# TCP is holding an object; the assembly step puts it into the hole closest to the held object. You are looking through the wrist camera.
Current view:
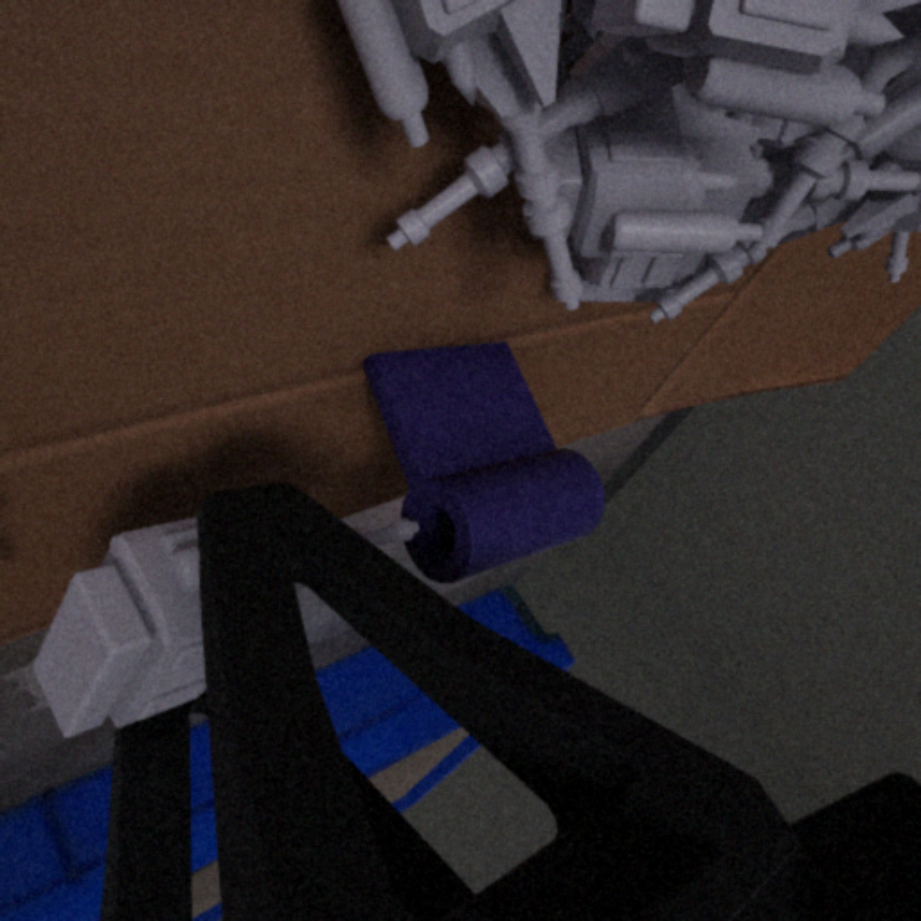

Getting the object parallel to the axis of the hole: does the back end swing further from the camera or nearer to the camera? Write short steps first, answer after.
Leading end at (414, 526)
50 mm back along its center line: (173, 595)
If it were straight, that would be at (159, 597)
The difference has a component of 12.4 px nearer to the camera
At about 2.72 px/mm, that's 12.4 / 2.72 = 4.6 mm
Its back end leans asin(4.6 / 50) = 5° that way, so its leading end points further from the camera
Final answer: Further
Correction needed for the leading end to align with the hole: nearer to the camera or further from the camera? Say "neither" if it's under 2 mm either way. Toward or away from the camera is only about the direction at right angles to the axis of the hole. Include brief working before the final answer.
Leading end at (414, 526), hole at (434, 532)
Gap along the axis ≈ 2.0 mm
Pushed straight in, it lands at (422, 524)
Its miss has a component of 9.2 px further from the camera
Scale that way ≈ 3.36 px/mm
Offset = 9.2 / 3.36 = 2.7 mm
Final answer: Nearer
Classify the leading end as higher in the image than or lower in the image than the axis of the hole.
Higher
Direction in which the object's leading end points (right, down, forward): [0.66, -0.14, 0.74]
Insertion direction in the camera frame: [0.72, -0.16, 0.68]
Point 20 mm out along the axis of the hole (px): (348, 557)
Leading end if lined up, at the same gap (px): (426, 534)
